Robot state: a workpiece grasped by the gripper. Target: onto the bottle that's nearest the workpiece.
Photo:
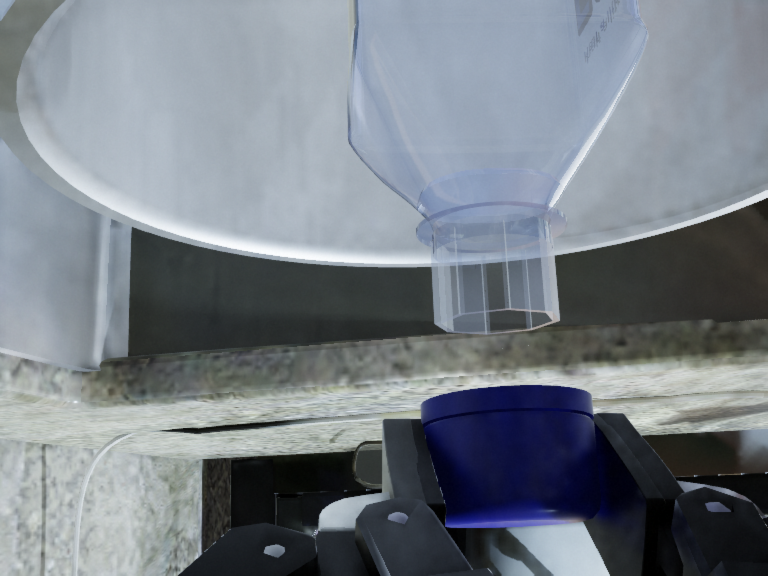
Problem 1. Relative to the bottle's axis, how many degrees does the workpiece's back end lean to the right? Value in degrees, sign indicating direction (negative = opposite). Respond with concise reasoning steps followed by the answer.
Leading end at (505, 402)
20 mm back along its center line: (513, 512)
If it were straight, that would be at (512, 513)
The difference has a component of 1.0 px to the right
At about 5.61 px/mm, that's 1.0 / 5.61 = 0.2 mm
Its back end leans asin(0.2 / 20) = 1° that way, so its leading end points to the left
Answer: 1
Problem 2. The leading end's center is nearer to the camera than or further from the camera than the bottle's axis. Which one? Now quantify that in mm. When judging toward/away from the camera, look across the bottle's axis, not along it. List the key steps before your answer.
Leading end at (505, 402), bottle at (497, 322)
Gap along the axis ≈ 18.4 mm
Pushed straight on, it lands at (498, 306)
Its miss has a component of 16.5 px nearer to the camera
Scale that way ≈ 1.08 px/mm
Offset = 16.5 / 1.08 = 15.3 mm
Answer: nearer, 15.3 mm
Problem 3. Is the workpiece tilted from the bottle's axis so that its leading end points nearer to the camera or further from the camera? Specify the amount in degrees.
further, 3°
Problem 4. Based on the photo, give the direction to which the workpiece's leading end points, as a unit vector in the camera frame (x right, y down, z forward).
[-0.03, -0.95, 0.31]
